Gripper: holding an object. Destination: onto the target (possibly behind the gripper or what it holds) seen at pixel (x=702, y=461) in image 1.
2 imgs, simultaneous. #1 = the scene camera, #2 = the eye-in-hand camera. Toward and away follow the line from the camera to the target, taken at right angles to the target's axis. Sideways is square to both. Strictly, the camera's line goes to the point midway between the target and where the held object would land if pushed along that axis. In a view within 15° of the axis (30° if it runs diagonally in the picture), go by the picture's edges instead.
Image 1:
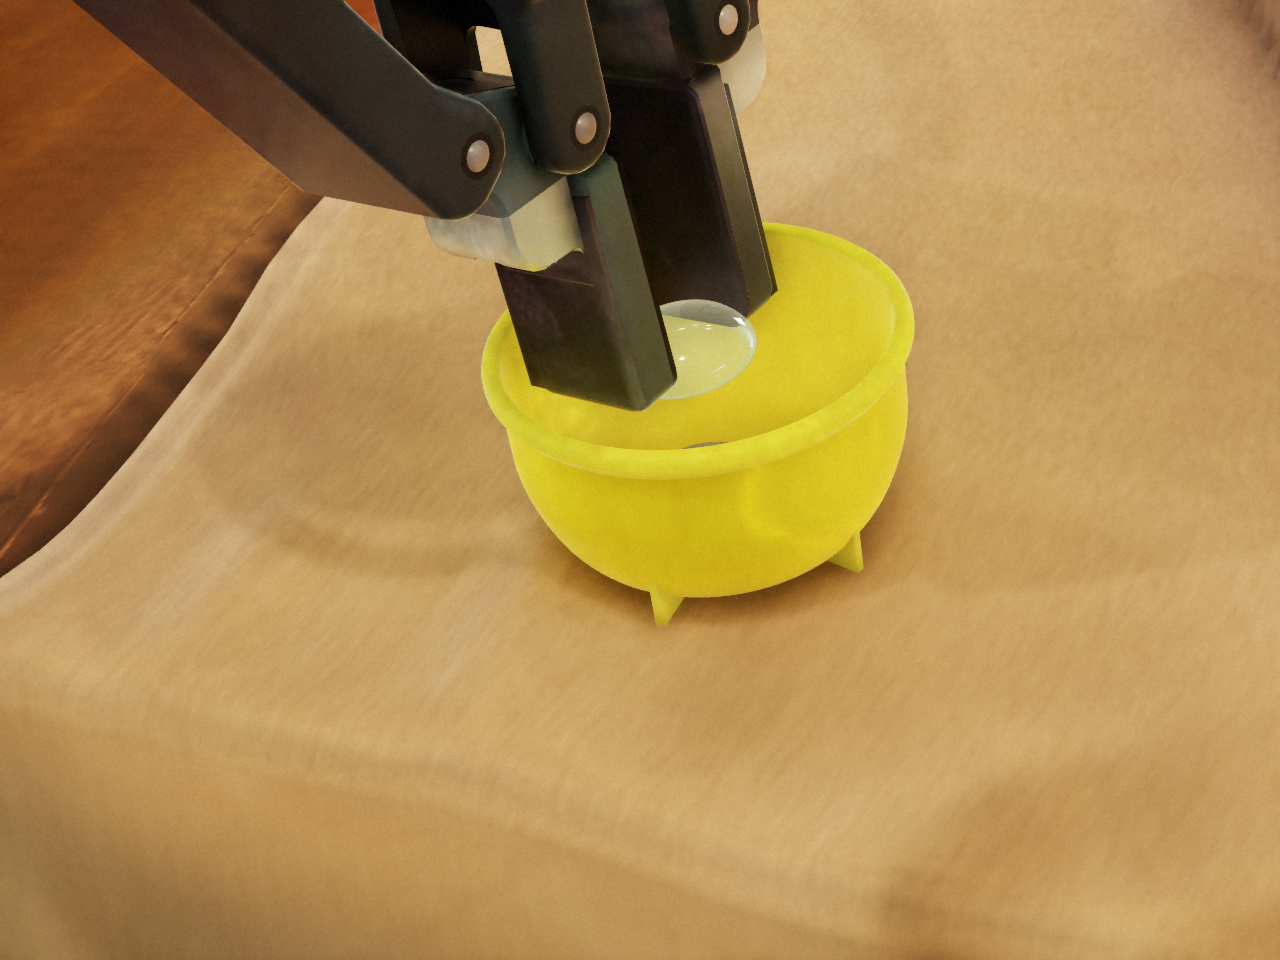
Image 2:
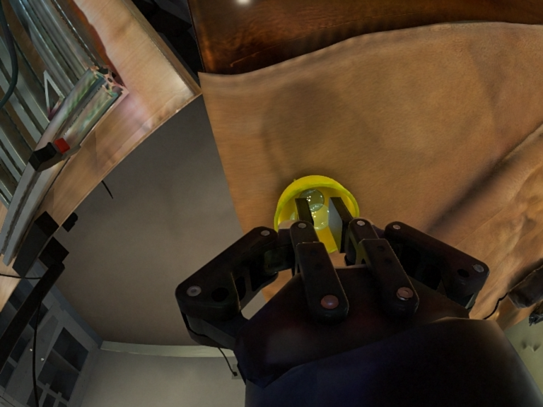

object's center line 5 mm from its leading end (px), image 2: (317, 218)
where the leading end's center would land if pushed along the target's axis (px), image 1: (702, 460)

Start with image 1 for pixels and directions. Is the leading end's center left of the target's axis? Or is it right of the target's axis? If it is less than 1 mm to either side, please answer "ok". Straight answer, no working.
ok
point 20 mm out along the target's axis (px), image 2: (317, 218)

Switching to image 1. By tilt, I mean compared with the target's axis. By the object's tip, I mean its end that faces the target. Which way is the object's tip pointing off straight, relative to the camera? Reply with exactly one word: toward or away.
toward
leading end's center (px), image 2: (316, 215)
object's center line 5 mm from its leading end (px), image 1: (680, 336)
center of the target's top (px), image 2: (312, 204)
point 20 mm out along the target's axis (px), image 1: (683, 343)
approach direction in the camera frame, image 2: [-0.02, -0.48, 0.88]
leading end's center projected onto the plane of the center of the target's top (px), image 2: (312, 204)

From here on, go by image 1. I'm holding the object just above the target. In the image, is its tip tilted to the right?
Yes

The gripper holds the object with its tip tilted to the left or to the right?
The tip is tilted to the right.
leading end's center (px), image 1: (686, 367)
